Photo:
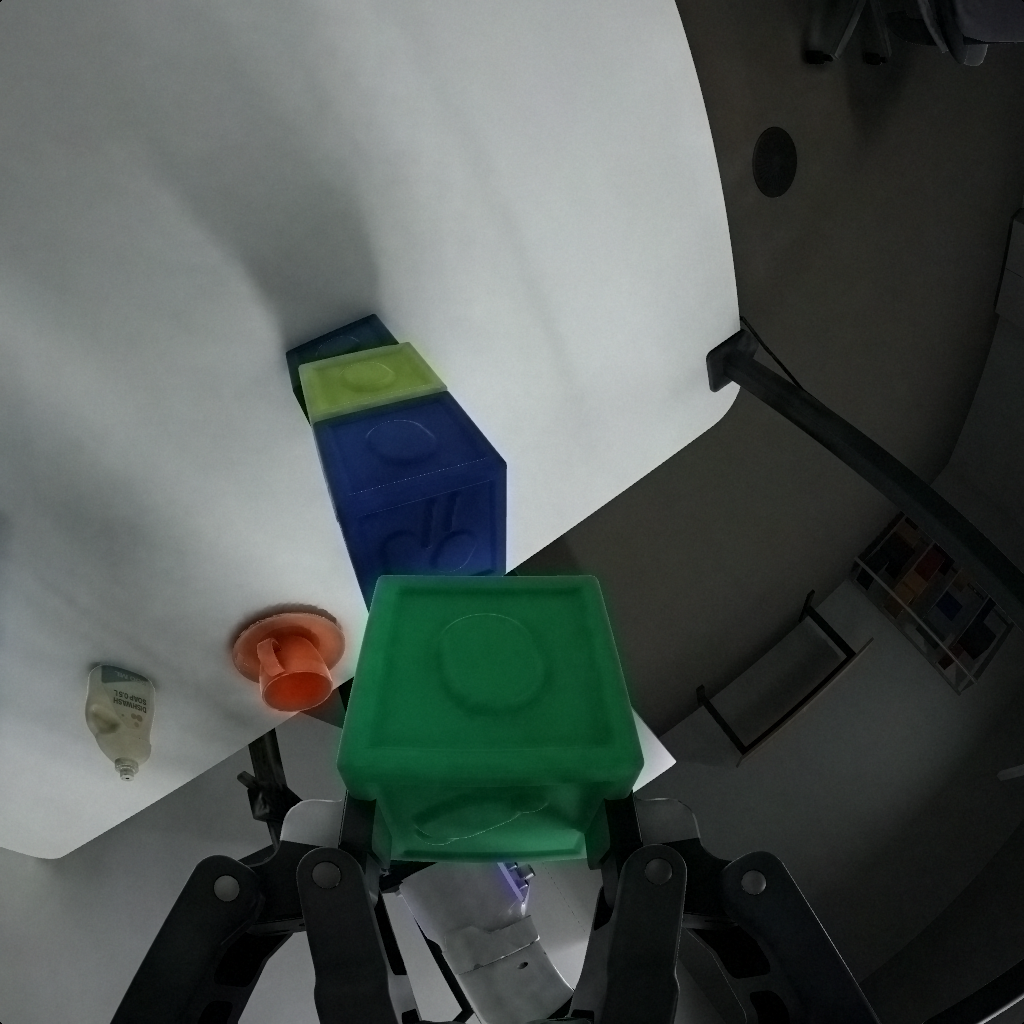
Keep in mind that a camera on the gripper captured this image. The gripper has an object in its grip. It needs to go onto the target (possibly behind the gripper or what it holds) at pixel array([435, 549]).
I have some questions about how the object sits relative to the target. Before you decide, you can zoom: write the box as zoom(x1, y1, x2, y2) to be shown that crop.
zoom(220, 350, 790, 920)
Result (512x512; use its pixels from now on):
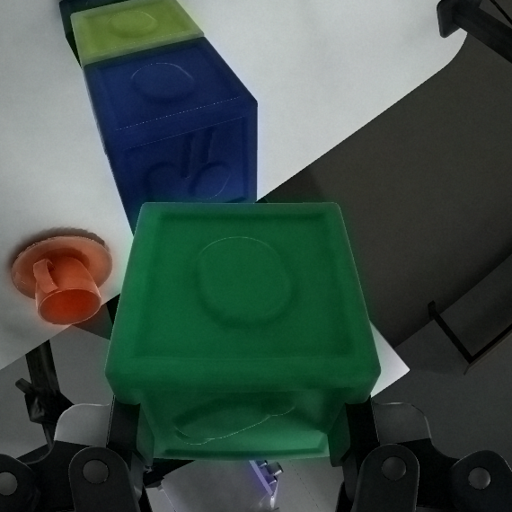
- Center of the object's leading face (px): [240, 266]
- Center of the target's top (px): [193, 178]
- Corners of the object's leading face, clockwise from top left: [141, 198], [339, 199], [316, 314], [163, 314]
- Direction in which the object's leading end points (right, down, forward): [-0.04, -0.54, 0.84]
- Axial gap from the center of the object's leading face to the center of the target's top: 41 mm
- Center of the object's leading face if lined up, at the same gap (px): [240, 266]
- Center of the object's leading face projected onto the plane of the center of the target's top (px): [192, 179]
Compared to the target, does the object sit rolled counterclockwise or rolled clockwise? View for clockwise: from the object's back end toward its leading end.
Clockwise
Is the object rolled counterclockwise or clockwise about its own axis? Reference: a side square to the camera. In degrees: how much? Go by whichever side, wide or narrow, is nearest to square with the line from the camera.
0°
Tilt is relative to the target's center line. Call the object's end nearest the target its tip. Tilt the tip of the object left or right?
Left
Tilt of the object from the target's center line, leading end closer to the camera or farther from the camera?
Farther
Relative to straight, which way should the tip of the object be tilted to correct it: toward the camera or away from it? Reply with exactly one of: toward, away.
toward
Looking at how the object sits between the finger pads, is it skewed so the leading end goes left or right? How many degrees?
0°
